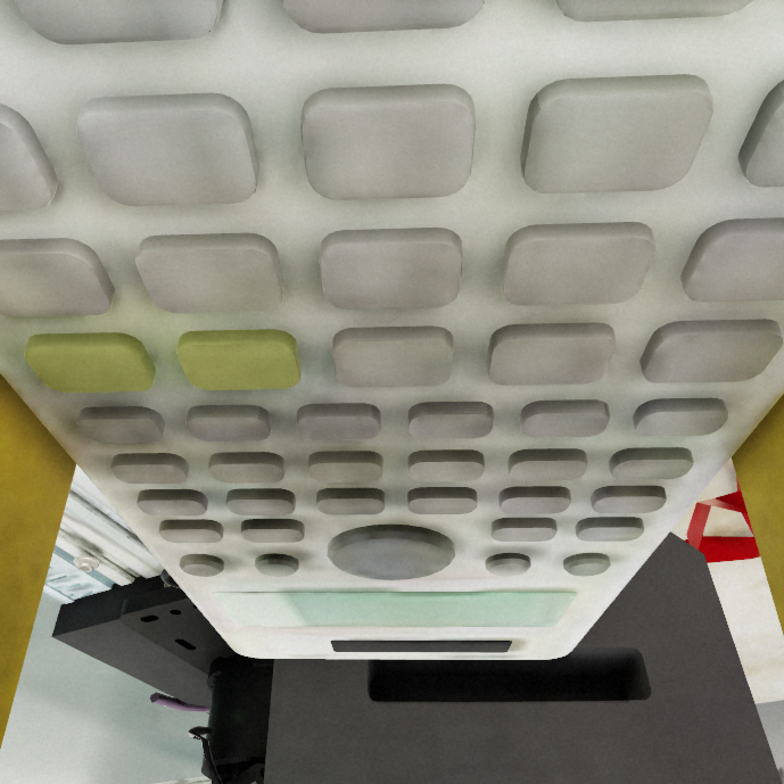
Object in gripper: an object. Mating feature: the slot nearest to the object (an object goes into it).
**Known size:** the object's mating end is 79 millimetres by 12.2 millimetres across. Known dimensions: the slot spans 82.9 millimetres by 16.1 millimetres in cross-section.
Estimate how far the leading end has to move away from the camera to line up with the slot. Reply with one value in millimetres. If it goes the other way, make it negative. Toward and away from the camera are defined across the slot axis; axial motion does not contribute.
+16.0
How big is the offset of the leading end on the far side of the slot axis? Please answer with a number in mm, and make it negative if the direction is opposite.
-16.0
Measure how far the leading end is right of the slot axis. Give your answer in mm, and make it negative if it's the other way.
-29.3
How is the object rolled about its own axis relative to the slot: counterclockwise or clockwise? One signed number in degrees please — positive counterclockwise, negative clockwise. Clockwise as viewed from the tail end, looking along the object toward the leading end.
-1.0
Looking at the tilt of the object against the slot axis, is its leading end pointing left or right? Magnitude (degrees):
Left, 1.3°
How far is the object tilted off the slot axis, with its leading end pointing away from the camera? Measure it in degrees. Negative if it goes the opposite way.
+9.3
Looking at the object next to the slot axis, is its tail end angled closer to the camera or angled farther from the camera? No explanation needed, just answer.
Closer
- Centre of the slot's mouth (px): (506, 674)
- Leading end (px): (399, 636)
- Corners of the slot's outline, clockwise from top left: (367, 649), (640, 647), (653, 700), (367, 702)
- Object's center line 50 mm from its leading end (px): (398, 564)
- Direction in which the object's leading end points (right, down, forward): [0.05, 0.50, 0.86]
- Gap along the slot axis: 46.6 mm
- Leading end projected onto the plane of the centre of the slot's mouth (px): (398, 703)
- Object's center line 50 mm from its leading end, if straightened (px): (401, 524)
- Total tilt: 9.4°
